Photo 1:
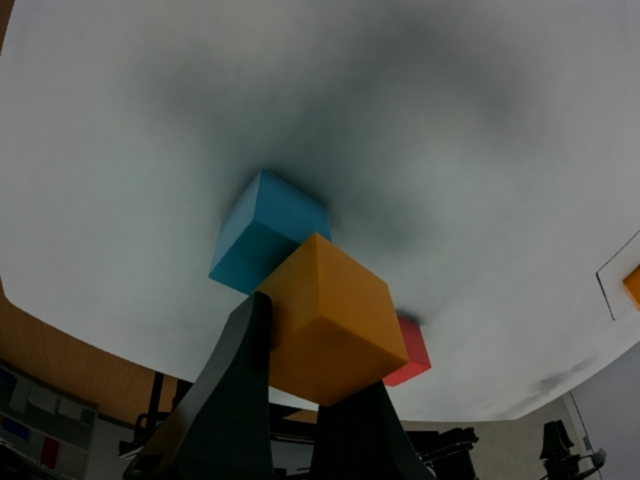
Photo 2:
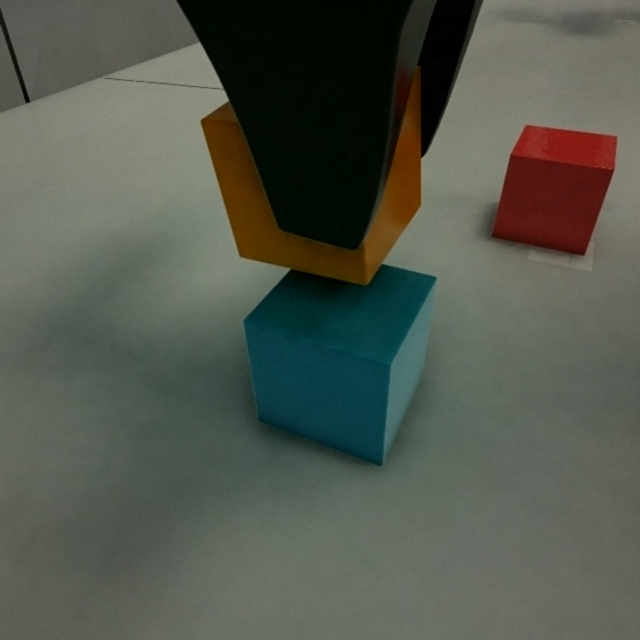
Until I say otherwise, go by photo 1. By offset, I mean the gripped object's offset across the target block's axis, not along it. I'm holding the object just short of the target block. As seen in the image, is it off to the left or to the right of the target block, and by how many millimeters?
To the right, 21 mm

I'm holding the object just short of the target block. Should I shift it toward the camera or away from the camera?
I should shift it toward the camera.

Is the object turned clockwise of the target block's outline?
Yes.

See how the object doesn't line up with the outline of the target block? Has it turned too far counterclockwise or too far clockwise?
clockwise

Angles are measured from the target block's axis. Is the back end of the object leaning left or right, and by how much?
Left, 2°

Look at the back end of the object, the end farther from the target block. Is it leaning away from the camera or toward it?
Toward it
